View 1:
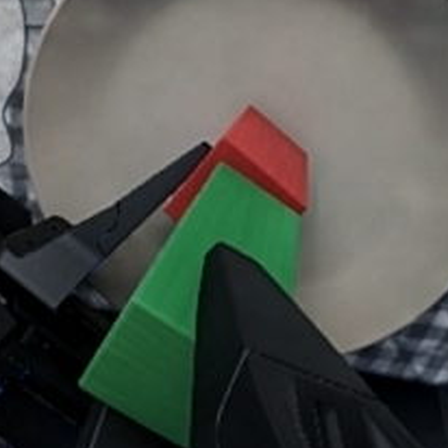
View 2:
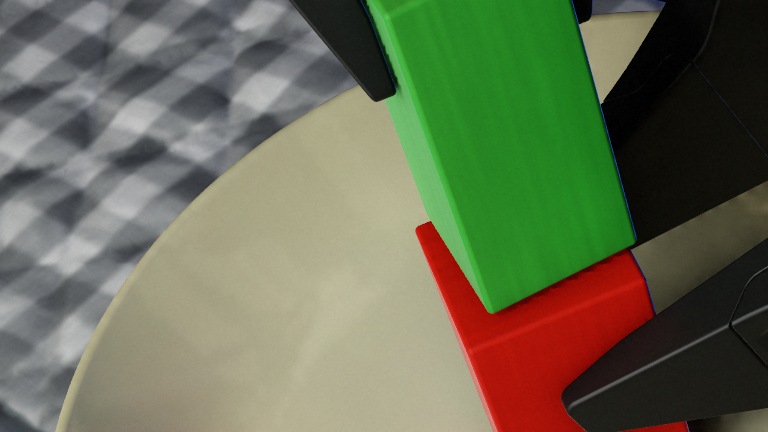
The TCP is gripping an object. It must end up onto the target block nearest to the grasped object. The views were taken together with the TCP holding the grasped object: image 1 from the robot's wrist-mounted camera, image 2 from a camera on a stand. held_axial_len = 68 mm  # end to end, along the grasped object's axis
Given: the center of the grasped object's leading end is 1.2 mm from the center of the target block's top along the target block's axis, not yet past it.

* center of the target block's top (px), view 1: [232, 209]
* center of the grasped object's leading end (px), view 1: [235, 222]
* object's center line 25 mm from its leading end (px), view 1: [219, 265]
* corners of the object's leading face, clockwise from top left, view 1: [221, 160], [301, 216], [248, 278], [174, 229]
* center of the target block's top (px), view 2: [526, 250]
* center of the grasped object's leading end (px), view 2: [530, 229]
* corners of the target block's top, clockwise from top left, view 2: [411, 224], [582, 155], [648, 278], [466, 351]
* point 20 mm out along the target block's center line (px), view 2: [500, 170]
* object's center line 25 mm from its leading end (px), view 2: [497, 126]
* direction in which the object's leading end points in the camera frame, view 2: [0.26, 0.67, 0.70]
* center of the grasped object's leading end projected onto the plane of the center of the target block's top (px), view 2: [531, 233]
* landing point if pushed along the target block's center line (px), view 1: [236, 221]

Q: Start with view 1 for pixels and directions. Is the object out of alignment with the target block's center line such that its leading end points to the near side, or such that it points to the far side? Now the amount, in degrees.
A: 0.3 degrees to the far side

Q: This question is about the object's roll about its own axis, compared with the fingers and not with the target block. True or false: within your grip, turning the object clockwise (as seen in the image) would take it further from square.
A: False

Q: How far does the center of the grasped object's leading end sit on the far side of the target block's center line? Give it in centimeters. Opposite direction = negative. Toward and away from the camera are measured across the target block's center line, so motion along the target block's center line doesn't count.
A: 0.31

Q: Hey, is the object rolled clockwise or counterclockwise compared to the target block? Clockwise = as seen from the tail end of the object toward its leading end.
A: counterclockwise

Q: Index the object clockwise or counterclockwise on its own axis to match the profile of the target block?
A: clockwise

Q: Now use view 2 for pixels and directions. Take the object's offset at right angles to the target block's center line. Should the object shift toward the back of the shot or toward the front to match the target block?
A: Toward the front

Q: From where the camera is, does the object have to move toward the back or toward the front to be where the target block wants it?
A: front

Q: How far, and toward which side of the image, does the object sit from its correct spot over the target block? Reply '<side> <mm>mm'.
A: right 1.8mm

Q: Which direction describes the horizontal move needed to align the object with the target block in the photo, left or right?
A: Left
